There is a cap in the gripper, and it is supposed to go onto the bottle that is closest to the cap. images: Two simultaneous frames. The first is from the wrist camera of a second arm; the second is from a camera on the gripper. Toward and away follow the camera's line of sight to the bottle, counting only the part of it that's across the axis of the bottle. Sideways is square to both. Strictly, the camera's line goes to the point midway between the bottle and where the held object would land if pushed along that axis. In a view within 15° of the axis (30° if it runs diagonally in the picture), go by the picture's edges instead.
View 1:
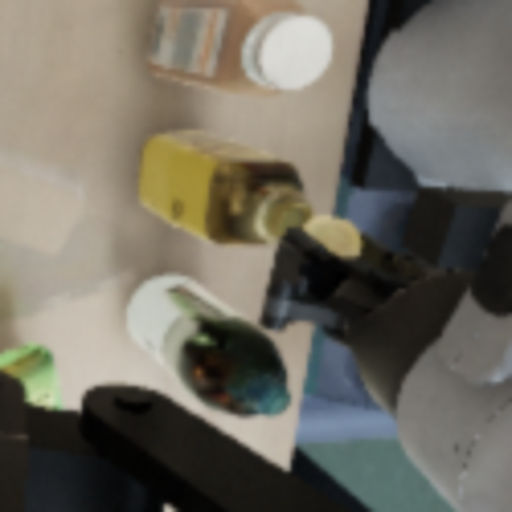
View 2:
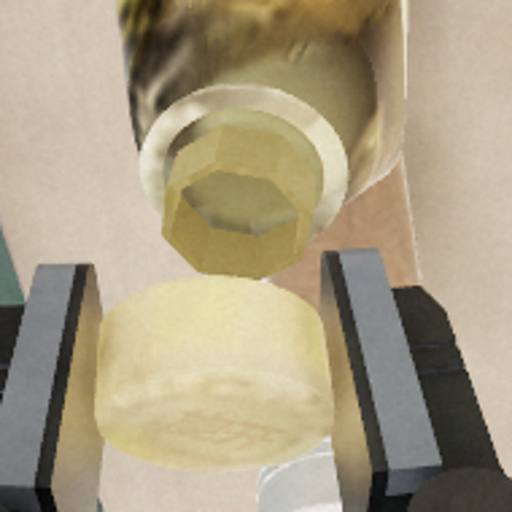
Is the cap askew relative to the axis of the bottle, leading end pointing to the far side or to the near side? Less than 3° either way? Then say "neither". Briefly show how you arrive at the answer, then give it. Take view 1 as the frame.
If it were straight, the cap would be seen about 38° from end-on
It's seen about 27° from end-on
Its back end leans 38 - 27 = 11° to the near side, so its leading end points to the far side
=> far side

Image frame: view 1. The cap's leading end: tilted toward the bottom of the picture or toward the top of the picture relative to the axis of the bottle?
down
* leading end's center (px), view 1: (323, 241)
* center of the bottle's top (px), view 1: (296, 223)
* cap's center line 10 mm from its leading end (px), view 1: (332, 242)
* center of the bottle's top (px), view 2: (235, 226)
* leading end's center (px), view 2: (210, 335)
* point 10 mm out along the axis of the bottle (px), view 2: (227, 268)
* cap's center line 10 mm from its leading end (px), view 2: (211, 402)
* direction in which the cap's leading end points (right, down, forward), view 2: [-0.01, -0.71, 0.70]
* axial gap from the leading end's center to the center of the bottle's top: 26.9 mm
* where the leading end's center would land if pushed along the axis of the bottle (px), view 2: (235, 210)
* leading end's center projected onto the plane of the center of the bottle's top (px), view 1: (295, 228)

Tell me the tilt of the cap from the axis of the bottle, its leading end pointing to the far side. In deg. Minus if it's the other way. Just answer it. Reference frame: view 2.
-11

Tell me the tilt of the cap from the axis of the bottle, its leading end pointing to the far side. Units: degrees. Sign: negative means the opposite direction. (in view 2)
-11
